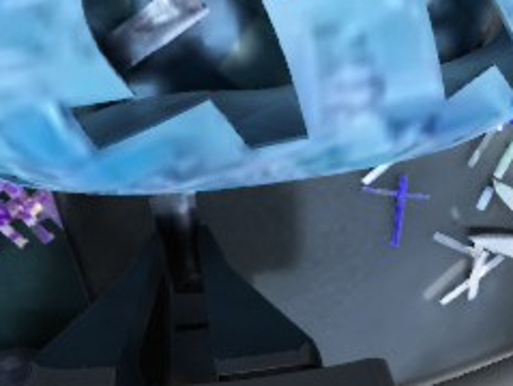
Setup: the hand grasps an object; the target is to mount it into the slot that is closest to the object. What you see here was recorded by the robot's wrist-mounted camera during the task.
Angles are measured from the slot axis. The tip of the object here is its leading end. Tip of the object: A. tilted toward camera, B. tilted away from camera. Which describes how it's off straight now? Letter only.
B
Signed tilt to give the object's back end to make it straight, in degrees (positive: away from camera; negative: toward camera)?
+20°
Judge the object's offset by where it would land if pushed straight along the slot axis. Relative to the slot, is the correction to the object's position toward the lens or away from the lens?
Toward the lens
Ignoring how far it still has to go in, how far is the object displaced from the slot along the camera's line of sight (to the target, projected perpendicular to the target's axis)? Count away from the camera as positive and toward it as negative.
+10.3 mm
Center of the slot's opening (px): (197, 326)
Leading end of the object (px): (192, 292)
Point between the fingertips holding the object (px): (182, 240)
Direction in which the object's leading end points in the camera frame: [0.10, 0.80, 0.59]
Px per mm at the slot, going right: 2.7
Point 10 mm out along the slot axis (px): (194, 307)
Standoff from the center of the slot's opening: 8.7 mm
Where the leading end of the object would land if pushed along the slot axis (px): (195, 309)
